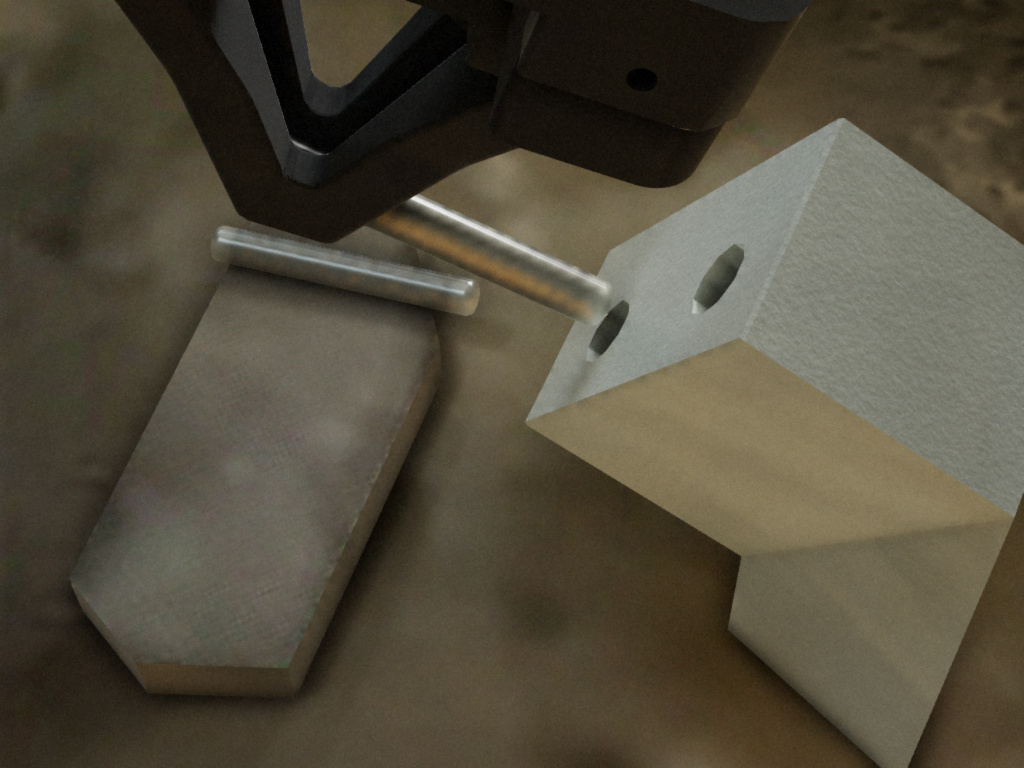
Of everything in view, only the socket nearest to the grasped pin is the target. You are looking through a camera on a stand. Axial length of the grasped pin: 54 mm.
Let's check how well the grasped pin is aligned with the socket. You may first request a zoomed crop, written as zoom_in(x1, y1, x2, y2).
zoom_in(410, 200, 710, 500)
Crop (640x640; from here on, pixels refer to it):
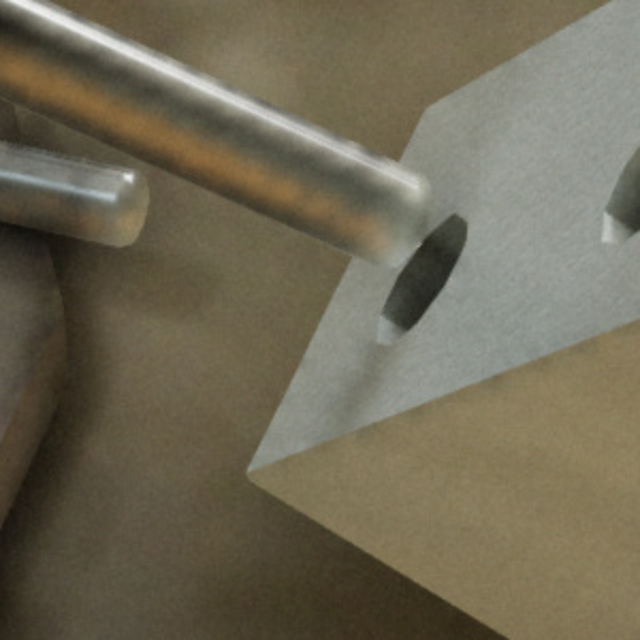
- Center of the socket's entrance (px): (422, 278)
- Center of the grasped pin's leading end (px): (414, 227)
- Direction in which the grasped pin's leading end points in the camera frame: [0.87, 0.37, 0.33]
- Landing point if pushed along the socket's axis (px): (436, 241)
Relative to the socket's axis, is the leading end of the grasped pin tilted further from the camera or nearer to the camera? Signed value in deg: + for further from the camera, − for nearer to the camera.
5.9
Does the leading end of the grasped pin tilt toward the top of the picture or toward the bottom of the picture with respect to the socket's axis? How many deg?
Up, 7.7 degrees
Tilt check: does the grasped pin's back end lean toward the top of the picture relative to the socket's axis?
No
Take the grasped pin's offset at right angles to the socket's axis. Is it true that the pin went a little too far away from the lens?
Yes
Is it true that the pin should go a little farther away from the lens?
No
